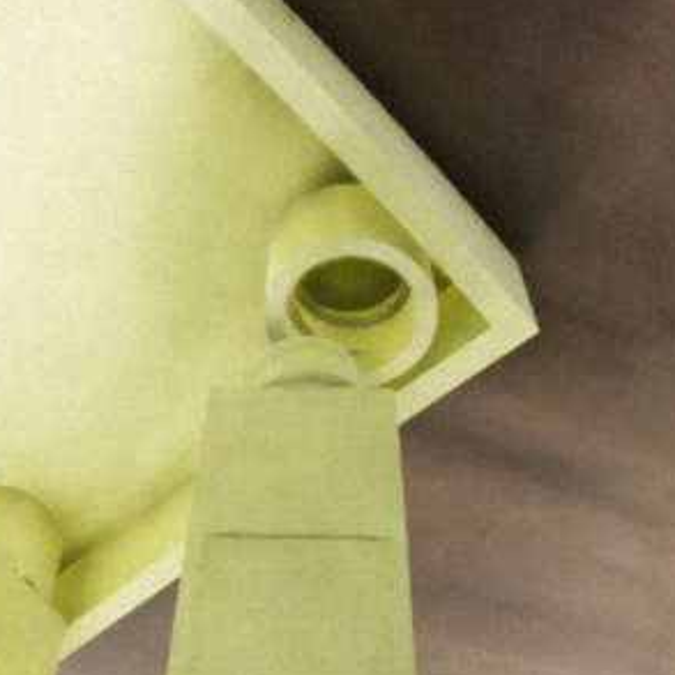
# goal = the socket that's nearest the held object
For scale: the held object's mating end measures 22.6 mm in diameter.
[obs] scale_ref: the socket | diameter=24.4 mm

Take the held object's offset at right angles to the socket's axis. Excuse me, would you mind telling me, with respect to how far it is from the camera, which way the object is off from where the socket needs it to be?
Too far from the camera

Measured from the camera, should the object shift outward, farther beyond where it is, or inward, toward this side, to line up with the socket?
Inward

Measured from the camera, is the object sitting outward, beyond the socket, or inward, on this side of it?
Outward

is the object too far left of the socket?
yes
